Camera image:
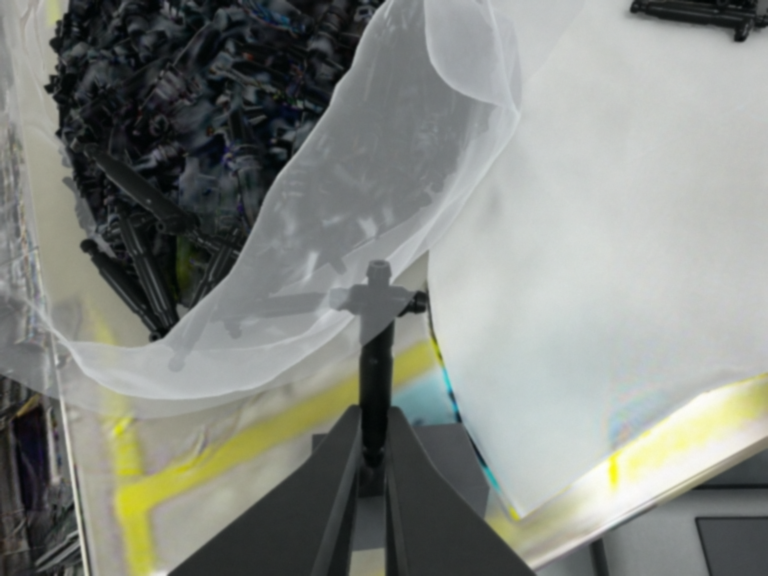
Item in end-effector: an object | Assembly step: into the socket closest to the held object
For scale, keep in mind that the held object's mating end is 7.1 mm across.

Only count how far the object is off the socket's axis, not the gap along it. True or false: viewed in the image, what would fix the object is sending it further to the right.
False
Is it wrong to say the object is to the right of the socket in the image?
No
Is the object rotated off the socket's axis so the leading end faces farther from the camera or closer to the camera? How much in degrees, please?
0 degrees
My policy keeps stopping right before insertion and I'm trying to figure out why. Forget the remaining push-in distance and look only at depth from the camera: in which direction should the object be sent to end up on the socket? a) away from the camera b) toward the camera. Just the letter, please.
b
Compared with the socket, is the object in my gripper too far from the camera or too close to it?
It's too far from the camera.
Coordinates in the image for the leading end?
(373, 462)
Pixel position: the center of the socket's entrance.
(355, 472)
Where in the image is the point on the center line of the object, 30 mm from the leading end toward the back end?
(375, 371)
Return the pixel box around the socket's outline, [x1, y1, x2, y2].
[338, 459, 372, 487]
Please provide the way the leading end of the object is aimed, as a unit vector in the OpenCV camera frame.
[-0.03, 0.91, 0.42]
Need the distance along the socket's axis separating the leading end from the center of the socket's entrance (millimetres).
1.7 mm
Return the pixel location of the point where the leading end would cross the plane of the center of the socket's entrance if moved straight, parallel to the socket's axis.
(373, 467)
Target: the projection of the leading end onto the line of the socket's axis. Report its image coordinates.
(355, 468)
